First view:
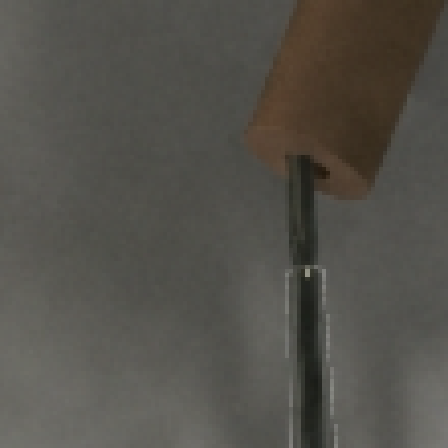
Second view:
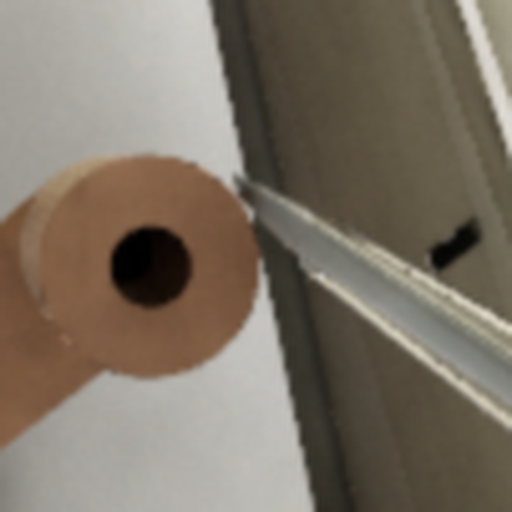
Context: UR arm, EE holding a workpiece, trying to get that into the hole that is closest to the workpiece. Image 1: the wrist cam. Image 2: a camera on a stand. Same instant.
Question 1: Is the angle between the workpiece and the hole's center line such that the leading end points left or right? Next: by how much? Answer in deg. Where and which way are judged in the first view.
left, 24°
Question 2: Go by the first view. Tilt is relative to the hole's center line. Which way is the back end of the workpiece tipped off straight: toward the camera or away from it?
The back end is tipped toward the camera.
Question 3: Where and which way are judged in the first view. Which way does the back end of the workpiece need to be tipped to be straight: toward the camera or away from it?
The back end needs to be tipped away from the camera.
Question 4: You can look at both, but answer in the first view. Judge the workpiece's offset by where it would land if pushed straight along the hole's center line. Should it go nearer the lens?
No
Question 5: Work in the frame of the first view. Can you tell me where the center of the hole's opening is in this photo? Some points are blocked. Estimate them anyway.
(307, 165)
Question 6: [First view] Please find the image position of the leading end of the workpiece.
(299, 155)
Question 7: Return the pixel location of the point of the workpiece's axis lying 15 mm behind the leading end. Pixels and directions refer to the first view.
(305, 283)
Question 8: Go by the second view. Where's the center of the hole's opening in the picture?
(150, 266)
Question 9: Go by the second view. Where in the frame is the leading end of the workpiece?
(239, 188)
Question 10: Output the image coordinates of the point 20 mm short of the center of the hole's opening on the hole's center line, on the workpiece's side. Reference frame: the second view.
(181, 282)
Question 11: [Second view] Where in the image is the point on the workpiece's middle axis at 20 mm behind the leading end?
(371, 279)
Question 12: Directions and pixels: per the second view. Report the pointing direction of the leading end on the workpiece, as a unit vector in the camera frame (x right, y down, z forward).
[-0.39, -0.25, 0.89]
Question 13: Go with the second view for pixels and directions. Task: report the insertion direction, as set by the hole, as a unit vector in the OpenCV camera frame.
[-0.09, 0.04, 1.00]
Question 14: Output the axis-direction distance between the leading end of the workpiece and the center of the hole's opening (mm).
2.0 mm
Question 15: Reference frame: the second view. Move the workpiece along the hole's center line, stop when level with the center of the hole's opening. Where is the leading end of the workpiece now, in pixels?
(235, 188)
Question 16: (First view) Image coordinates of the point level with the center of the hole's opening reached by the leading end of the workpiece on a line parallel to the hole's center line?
(305, 139)
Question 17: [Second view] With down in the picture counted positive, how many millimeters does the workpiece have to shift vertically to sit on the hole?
5.9 mm
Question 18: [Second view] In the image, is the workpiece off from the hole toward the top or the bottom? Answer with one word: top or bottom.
top
